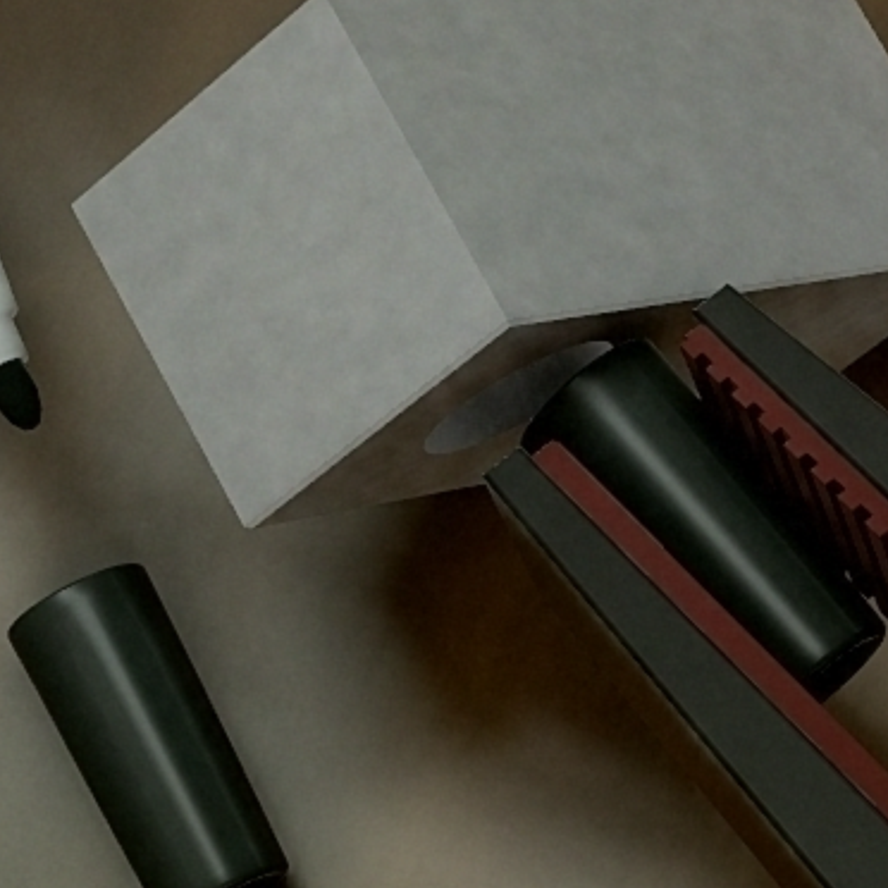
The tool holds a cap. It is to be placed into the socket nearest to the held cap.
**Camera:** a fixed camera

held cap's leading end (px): (583, 394)
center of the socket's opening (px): (518, 398)
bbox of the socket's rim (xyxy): [424, 341, 611, 454]
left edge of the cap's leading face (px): (518, 449)
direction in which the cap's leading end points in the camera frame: [-0.63, -0.73, 0.28]
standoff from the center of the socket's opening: 2.4 mm
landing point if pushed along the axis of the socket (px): (572, 374)
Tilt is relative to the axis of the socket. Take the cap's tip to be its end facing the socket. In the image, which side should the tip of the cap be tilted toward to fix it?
Right
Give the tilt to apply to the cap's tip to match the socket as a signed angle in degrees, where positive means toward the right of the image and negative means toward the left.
+11°
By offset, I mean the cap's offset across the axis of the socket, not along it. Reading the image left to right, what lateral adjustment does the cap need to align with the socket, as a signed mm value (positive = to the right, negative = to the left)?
-5.8 mm
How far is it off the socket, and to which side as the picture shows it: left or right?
5.8 mm to the right
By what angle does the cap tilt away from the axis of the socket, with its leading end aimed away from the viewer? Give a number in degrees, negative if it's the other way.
2
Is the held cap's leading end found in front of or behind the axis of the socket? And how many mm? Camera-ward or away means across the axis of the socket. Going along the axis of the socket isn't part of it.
behind, 2.3 mm
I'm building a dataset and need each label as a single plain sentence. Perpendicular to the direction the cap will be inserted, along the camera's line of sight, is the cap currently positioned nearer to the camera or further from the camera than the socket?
It is positioned further from the camera.
